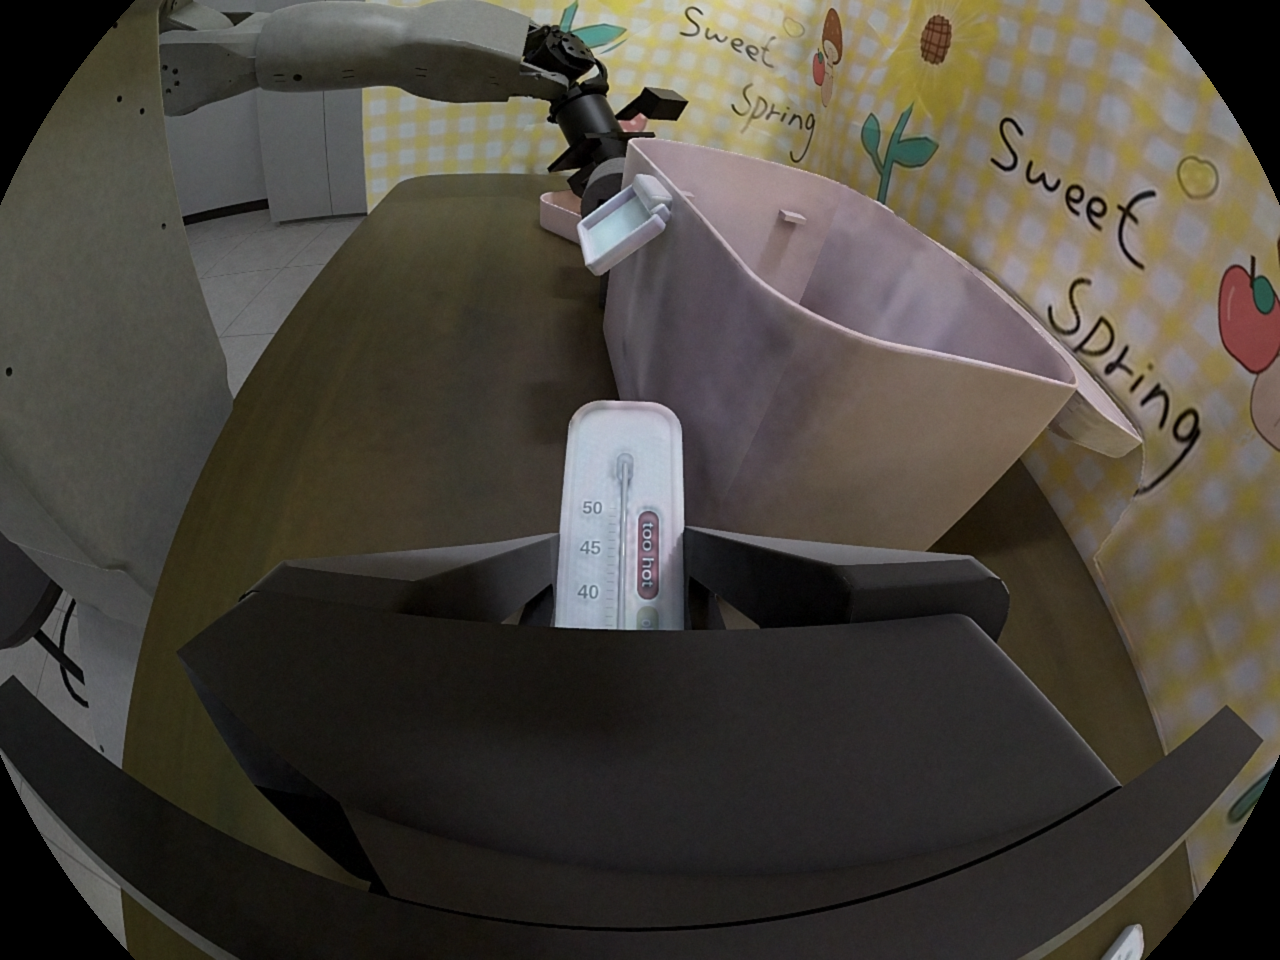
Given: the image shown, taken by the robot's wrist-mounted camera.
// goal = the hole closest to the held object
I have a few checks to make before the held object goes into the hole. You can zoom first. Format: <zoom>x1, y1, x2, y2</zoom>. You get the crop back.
<zoom>300, 40, 920, 660</zoom>
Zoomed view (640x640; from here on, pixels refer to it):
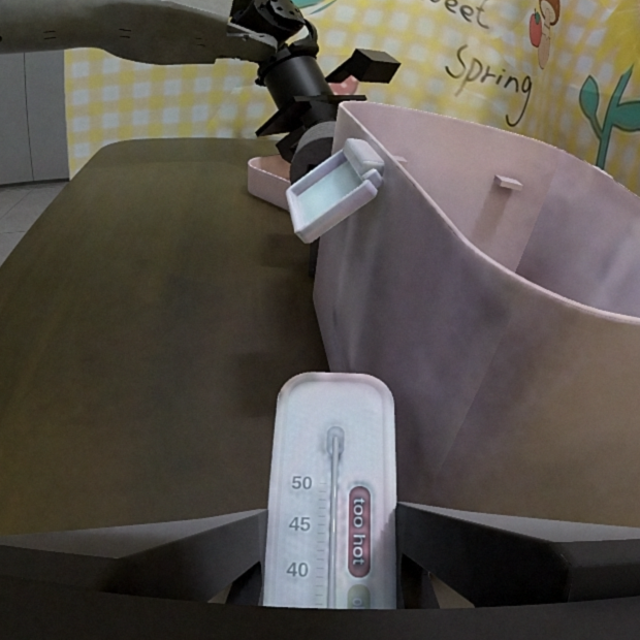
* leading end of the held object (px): x=336, y=381
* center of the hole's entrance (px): x=330, y=174
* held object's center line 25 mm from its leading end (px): x=333, y=467
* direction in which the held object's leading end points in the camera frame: [0.01, -0.91, 0.42]
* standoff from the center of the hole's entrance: 212 mm
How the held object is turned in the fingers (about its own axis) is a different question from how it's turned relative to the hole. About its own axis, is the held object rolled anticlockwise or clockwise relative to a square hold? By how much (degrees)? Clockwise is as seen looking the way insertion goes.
0°
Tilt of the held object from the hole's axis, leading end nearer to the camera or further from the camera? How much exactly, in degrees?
16° nearer
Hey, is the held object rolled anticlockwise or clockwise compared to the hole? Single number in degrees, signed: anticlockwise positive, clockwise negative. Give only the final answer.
7
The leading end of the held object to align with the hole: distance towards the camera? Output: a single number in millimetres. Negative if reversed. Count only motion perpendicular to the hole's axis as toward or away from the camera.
-9
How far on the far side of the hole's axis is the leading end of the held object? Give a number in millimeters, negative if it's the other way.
-9
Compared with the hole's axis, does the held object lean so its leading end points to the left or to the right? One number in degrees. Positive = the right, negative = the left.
0
